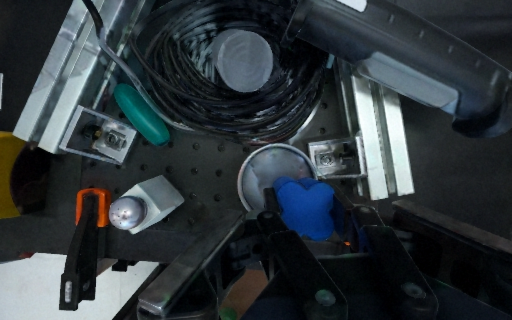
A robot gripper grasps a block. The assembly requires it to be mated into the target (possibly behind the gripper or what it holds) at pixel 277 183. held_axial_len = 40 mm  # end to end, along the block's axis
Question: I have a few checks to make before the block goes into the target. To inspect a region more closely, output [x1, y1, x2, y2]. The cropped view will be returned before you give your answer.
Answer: [200, 90, 390, 280]
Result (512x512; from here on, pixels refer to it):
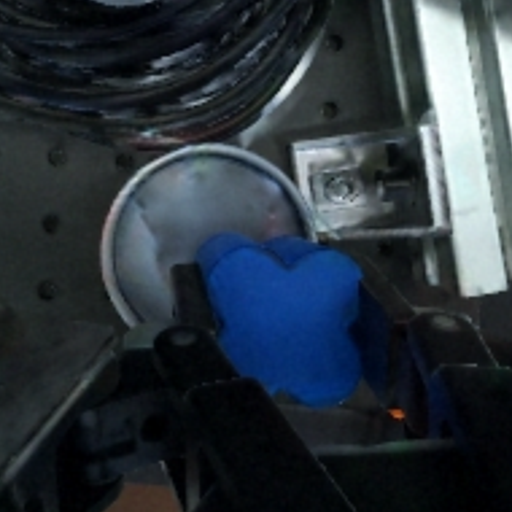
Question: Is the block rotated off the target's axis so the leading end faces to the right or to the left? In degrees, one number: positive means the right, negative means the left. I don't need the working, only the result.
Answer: 0
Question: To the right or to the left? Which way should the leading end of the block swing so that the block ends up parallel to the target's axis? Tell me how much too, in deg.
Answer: 0 deg
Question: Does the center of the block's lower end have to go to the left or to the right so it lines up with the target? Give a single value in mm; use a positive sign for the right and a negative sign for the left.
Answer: -12.6
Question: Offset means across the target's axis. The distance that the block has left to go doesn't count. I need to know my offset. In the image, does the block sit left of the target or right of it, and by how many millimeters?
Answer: Right of it, 12.6 mm
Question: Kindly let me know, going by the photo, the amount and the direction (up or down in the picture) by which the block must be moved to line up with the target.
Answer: Up, 12.4 mm
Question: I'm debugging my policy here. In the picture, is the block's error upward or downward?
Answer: Downward
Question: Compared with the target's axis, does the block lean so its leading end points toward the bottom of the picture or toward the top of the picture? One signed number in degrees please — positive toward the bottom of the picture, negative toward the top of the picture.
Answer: 1
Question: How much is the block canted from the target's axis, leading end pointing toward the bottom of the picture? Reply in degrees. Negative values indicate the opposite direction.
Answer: 1
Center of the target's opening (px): (209, 252)
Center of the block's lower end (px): (255, 297)
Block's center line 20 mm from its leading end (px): (268, 310)
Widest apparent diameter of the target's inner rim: 195 px
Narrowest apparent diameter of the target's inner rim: 192 px
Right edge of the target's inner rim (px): (307, 252)
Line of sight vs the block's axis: 14 deg
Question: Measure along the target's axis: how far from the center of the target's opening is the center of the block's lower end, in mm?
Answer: Unclear when looking along the axis: probably 1 to 21 mm. A look from the side would settle it.
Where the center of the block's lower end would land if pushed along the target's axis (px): (252, 294)
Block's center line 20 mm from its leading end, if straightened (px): (269, 311)
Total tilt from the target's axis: 1 deg
